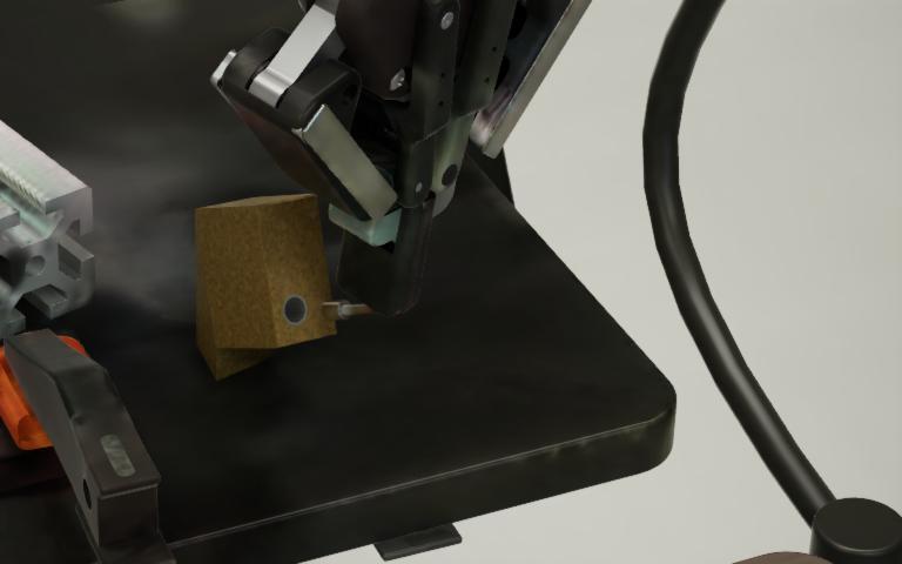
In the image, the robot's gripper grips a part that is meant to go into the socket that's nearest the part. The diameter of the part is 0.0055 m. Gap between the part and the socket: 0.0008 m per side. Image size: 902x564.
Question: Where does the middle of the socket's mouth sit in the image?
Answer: [294, 309]

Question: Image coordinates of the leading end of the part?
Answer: [327, 310]

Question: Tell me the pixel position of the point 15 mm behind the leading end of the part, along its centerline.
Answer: [363, 309]

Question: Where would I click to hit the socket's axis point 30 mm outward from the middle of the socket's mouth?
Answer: [361, 309]

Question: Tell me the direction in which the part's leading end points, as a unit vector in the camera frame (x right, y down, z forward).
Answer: [-0.70, 0.03, 0.72]

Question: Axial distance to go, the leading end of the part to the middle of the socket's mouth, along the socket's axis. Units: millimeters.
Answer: 1 mm

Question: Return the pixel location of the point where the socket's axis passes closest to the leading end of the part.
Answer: [296, 309]

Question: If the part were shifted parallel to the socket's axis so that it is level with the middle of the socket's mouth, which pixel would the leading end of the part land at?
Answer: [326, 310]

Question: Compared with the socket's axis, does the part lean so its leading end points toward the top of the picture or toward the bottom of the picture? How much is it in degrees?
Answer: down, 1.0°

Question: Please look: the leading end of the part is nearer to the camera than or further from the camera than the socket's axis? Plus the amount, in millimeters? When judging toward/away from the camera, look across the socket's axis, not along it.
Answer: further, 11 mm

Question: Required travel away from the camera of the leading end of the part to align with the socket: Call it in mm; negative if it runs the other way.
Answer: -11
